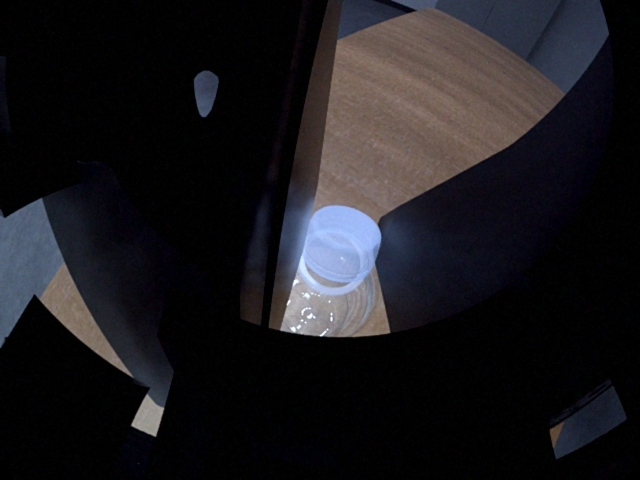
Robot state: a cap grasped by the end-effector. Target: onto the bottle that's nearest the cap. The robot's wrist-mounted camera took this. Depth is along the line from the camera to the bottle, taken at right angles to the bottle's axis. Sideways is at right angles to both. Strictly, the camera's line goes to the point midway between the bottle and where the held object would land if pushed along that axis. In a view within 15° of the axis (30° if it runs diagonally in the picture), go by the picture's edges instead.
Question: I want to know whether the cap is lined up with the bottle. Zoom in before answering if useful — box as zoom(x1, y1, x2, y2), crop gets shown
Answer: zoom(260, 210, 410, 360)
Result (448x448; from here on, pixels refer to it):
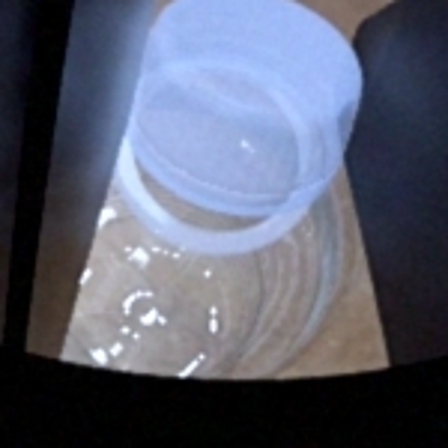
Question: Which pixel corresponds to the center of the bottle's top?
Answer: (219, 147)
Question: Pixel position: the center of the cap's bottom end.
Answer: (232, 130)
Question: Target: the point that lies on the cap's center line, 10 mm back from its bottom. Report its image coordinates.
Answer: (253, 70)
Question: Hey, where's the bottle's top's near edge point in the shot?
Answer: (173, 244)
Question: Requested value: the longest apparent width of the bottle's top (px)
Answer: 217
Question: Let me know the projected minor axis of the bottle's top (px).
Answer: 202
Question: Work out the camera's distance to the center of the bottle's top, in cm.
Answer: 10.8 cm
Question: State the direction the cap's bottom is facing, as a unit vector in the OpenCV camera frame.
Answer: [-0.21, 0.74, 0.64]
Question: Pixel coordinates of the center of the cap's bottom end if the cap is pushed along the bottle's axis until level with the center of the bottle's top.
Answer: (222, 151)
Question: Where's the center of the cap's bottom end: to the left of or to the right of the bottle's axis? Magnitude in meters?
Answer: 0.0007 m right
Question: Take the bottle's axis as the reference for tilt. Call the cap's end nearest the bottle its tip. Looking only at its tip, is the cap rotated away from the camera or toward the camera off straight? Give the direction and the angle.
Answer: Toward the camera, 26°
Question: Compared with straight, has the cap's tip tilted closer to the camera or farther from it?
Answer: Closer to the camera.
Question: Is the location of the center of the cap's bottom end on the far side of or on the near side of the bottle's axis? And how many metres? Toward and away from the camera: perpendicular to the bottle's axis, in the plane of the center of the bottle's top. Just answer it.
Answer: 0.0003 m to the near side
